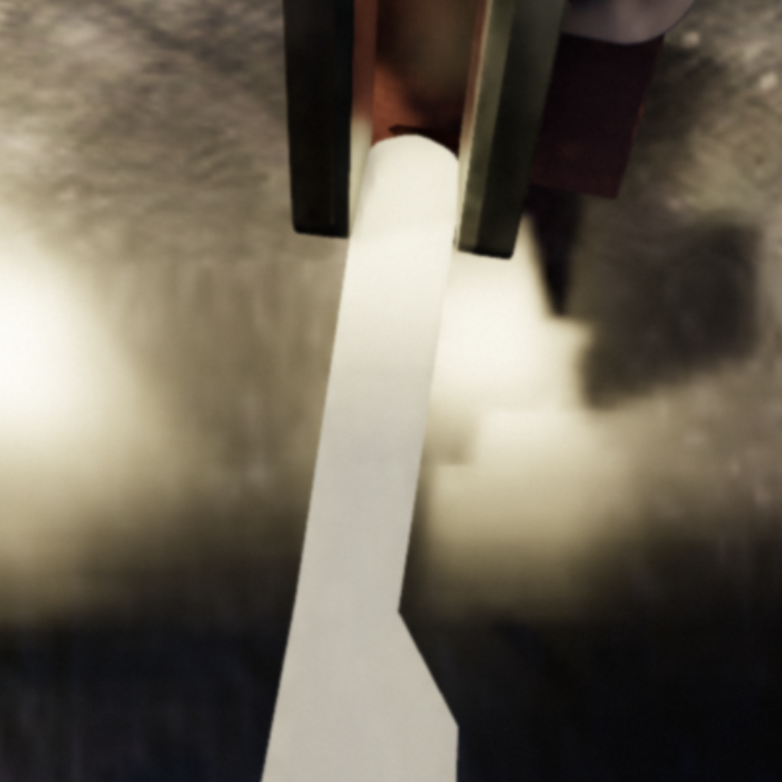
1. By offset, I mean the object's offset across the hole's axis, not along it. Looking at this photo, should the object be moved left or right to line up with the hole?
It should be moved right.
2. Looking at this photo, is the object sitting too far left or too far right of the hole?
It's sitting too far left.
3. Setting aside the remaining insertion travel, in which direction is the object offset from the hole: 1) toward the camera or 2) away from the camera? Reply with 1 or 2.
1
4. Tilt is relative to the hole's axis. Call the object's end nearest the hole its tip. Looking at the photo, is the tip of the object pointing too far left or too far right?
It's pointing too far left.
